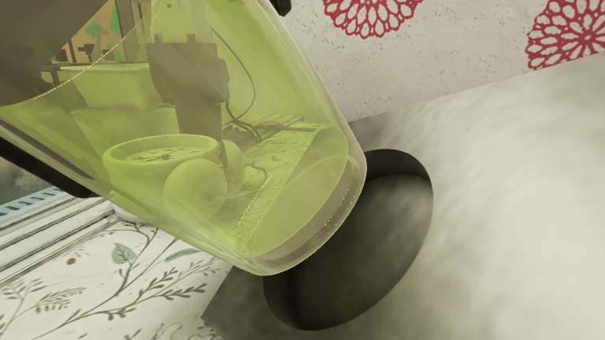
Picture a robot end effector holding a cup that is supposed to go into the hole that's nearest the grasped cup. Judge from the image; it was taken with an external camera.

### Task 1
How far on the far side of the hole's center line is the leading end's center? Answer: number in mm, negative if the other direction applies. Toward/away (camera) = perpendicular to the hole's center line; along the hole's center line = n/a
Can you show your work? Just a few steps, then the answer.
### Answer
Leading end at (303, 206), hole at (335, 225)
Gap along the axis ≈ 3.8 mm
Pushed straight in, it lands at (309, 212)
Its miss has a component of 27.9 px farther from the camera
Scale that way ≈ 1.51 px/mm
Offset = 27.9 / 1.51 = 18.5 mm
Final answer: 18.5
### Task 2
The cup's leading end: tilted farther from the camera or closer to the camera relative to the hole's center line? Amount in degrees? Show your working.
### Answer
If it were straight, the cup would be seen about 61° from end-on
It's seen about 65° from end-on
Its back end leans 65 - 61 = 4° farther from the camera, so its leading end points closer to the camera
Final answer: closer, 4°
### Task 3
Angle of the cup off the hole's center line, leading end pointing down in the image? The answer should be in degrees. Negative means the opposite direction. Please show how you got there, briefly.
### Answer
Leading end at (303, 206)
50 mm back along its center line: (203, 113)
If it were straight, that would be at (202, 116)
The difference has a component of 3.4 px up in the image
At about 3.06 px/mm, that's 3.4 / 3.06 = 1.1 mm
Its back end leans asin(1.1 / 50) = 1° that way, so its leading end points down in the image
Final answer: 1
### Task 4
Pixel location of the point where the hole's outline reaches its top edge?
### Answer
(400, 150)
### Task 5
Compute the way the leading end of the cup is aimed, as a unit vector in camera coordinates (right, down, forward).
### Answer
[0.67, 0.66, 0.35]
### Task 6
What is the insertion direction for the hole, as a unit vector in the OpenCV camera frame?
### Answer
[0.66, 0.63, 0.42]
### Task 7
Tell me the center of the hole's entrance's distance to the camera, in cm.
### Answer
11.1 cm
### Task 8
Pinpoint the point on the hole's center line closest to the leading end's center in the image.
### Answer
(328, 219)
